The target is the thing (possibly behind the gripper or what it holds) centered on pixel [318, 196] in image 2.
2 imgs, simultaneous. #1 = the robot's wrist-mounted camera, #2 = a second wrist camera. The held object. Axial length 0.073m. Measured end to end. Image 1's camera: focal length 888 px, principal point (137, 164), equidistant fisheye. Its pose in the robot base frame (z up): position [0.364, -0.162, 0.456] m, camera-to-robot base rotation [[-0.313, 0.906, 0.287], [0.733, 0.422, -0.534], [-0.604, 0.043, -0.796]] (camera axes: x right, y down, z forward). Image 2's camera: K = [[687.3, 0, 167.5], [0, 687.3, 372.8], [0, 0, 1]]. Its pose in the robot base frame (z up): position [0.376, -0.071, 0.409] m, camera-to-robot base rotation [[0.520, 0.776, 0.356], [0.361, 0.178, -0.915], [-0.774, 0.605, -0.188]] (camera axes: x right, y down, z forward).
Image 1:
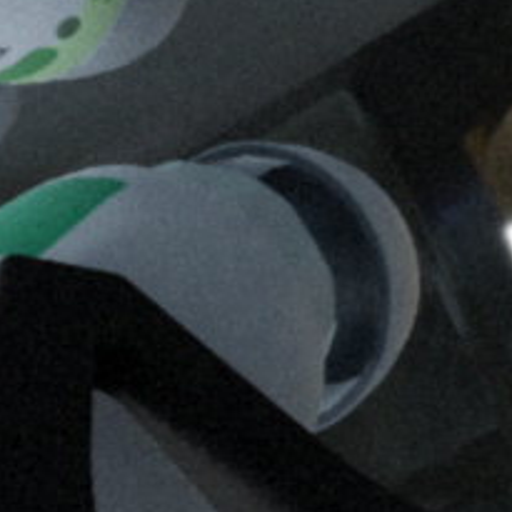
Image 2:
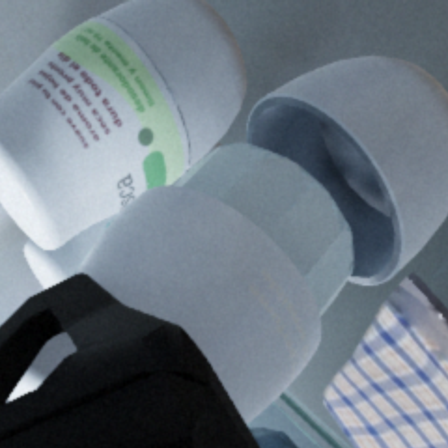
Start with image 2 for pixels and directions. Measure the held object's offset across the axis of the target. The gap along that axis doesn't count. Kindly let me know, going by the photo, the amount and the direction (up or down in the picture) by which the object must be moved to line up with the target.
Down, 1.4 mm
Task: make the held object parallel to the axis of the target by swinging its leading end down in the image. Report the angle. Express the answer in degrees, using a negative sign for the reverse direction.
10
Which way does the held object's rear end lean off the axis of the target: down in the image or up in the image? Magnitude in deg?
10° down
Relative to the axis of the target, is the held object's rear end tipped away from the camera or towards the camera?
towards
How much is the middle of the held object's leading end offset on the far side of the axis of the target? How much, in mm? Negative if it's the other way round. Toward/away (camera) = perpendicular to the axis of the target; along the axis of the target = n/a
2.3
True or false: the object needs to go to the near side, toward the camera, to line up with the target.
True
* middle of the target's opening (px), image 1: (251, 294)
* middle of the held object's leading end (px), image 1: (201, 296)
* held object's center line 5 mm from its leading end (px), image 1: (188, 307)
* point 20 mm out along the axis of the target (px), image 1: (187, 315)
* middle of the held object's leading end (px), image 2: (272, 224)
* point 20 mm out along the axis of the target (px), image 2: (256, 242)
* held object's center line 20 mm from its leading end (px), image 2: (223, 278)
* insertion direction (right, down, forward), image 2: [0.77, -0.60, 0.19]
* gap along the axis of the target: 13.0 mm
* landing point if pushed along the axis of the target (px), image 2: (311, 194)
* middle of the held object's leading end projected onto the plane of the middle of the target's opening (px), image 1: (241, 283)
